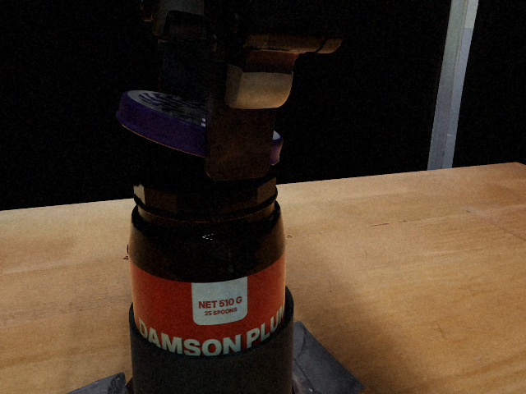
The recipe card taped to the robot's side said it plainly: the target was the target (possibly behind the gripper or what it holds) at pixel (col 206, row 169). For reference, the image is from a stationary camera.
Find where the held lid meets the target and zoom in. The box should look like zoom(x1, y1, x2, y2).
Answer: zoom(30, 0, 340, 310)
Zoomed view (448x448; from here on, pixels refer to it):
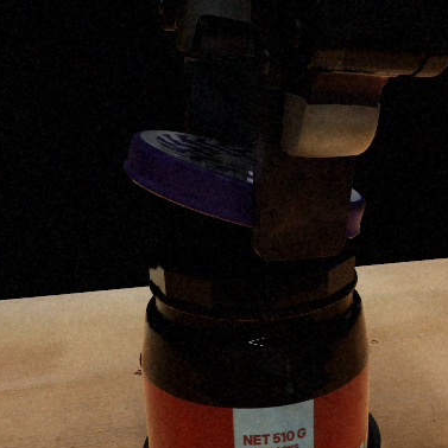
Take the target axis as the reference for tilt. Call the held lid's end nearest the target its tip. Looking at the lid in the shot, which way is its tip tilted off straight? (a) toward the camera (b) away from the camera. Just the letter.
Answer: a
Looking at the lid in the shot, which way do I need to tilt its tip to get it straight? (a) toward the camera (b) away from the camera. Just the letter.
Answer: b
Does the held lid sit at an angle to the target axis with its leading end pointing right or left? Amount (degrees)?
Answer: Left, 16.4°
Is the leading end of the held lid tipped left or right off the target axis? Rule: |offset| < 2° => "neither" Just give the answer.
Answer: Left
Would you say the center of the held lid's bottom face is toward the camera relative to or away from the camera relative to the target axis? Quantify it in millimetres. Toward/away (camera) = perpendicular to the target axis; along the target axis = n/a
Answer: Toward, 1.7 mm
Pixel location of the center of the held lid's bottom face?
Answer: (246, 197)
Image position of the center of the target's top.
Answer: (254, 245)
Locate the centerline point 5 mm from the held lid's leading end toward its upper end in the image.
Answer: (250, 180)
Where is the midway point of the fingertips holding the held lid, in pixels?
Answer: (253, 229)
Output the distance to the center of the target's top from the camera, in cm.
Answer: 18.2 cm
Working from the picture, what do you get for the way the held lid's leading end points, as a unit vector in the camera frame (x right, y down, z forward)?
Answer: [-0.29, 0.91, 0.28]
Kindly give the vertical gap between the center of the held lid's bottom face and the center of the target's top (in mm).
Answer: 14.8 mm
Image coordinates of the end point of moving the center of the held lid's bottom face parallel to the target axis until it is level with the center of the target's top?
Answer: (248, 247)
